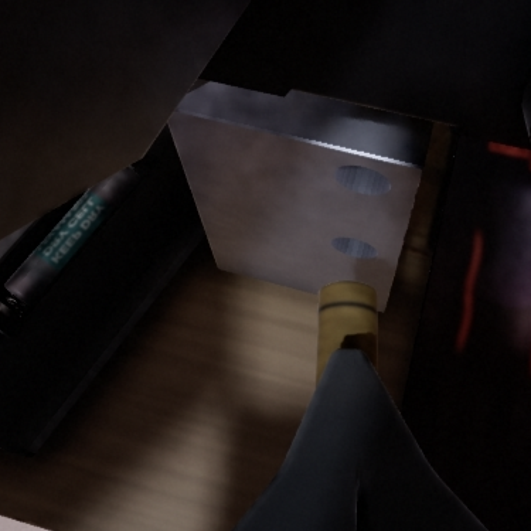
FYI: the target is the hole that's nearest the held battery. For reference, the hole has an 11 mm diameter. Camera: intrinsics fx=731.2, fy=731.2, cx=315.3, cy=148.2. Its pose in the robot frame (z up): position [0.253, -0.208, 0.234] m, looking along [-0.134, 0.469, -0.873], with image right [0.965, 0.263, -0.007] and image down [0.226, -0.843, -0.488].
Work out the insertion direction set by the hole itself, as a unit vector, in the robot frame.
[0.00, 1.00, 0.00]
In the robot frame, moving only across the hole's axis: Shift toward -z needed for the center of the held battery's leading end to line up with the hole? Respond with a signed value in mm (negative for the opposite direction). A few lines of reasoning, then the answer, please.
Move to the right ≈ -2.3 mm, along [1.00, 0.00, -0.06]
Move away from the viewer ≈ -1.0 mm, along [-0.06, 0.00, -1.00]
z: -2.3 × -0.06 + -1.0 × -1.0 = 1.1 mm
Answer: -1.1
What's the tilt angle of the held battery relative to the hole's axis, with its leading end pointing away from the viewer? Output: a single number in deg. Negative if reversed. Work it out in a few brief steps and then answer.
If it were straight, the held battery would be seen about 71° from end-on
It's seen about 67° from end-on
Its tail end leans 71 - 67 = 4° toward the viewer, so its leading end points away from the viewer
Answer: +4
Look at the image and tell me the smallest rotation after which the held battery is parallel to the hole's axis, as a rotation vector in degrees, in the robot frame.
[4, 0, -13]
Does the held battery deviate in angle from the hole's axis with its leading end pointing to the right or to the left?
Left
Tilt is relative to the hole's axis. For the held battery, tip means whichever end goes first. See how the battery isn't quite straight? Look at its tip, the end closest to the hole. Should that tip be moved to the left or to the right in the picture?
Right
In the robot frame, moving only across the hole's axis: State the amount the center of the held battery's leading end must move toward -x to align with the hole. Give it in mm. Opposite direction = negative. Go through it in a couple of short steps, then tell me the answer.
Move to the right ≈ -2.3 mm, along [1.00, 0.00, -0.06]
Move away from the viewer ≈ -1.0 mm, along [-0.06, 0.00, -1.00]
x: -2.3 × 1.0 + -1.0 × -0.06 = -2.2 mm
Answer: +2.2
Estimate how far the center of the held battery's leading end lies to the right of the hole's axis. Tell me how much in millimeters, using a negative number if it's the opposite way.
+2.3
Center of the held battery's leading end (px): [347, 285]
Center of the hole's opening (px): [362, 180]
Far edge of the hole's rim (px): [359, 192]
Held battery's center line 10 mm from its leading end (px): [347, 340]
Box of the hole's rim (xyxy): [333, 165, 391, 194]
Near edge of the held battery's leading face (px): [350, 273]
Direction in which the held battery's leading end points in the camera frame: [0.03, -0.84, 0.54]
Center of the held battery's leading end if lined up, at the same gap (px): [335, 279]
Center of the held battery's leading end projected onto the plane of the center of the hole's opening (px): [373, 186]
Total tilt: 14 degrees
